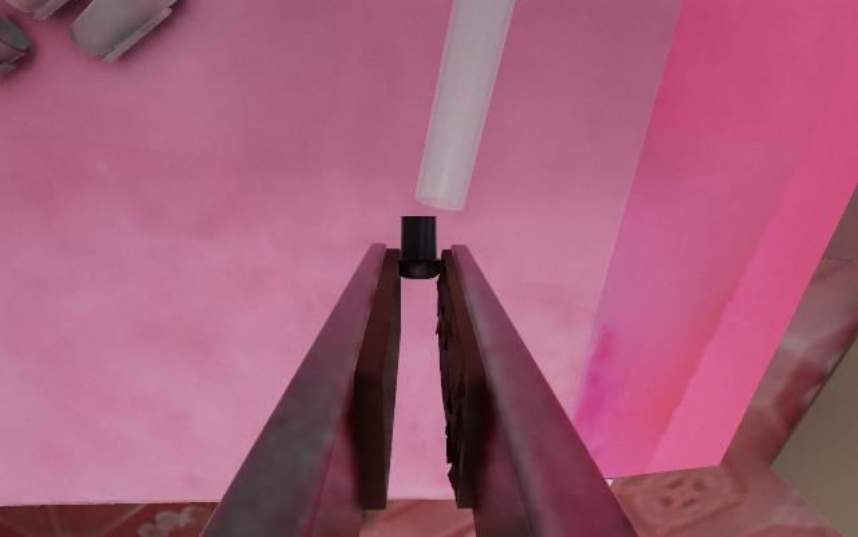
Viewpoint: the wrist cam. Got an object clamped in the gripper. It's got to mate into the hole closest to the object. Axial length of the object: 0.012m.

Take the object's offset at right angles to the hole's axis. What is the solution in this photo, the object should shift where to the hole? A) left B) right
B

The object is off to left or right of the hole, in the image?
Left

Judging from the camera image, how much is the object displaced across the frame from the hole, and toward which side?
3.3 mm toward the left

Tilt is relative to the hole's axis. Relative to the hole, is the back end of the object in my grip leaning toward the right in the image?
Yes

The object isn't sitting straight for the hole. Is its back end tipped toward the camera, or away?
Toward

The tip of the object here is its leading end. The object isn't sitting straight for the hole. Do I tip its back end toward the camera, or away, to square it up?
Away
